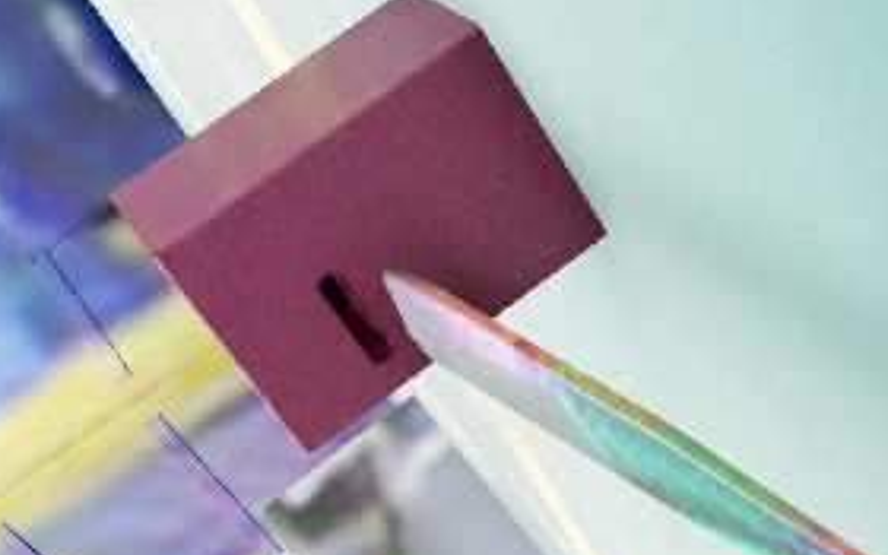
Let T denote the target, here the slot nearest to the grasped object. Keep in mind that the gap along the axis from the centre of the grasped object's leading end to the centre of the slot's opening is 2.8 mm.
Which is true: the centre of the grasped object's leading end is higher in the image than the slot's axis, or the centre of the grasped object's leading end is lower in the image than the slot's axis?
Higher
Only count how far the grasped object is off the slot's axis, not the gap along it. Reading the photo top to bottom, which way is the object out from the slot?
Toward the top
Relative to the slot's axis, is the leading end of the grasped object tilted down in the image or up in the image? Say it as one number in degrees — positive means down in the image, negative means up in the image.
+5
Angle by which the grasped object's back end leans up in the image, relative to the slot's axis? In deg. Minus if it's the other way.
+5
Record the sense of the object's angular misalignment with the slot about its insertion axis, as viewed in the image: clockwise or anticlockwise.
clockwise
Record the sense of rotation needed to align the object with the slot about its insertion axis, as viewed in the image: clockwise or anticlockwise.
anticlockwise
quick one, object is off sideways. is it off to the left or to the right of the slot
to the right
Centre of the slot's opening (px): (357, 318)
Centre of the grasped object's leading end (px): (402, 303)
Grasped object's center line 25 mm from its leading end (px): (476, 347)
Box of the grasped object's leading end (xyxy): [381, 266, 422, 339]
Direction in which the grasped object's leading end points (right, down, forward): [-0.48, -0.24, 0.84]
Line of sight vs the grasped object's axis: 23°
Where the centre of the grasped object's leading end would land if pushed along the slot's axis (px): (395, 296)
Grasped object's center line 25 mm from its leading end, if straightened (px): (468, 367)
